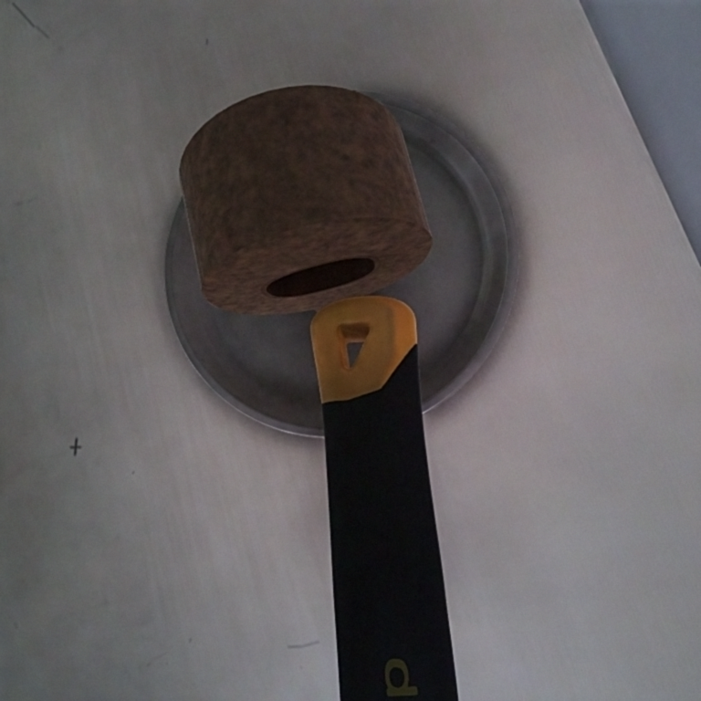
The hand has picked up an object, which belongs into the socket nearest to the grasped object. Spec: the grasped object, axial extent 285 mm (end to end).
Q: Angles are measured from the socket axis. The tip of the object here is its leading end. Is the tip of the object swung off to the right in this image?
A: Yes.

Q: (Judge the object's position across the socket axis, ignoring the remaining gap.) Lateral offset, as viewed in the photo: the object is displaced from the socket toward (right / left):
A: Right

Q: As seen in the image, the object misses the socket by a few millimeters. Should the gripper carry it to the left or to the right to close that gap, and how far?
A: To the left, 11.7 mm

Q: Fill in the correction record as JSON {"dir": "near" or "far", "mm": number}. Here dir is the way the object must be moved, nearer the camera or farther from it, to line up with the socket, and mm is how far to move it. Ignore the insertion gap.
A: {"dir": "far", "mm": 3.5}

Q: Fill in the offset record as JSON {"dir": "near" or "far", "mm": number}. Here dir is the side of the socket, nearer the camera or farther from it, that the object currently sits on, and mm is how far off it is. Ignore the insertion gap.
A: {"dir": "near", "mm": 3.5}

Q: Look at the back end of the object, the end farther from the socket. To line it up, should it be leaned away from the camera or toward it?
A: Away
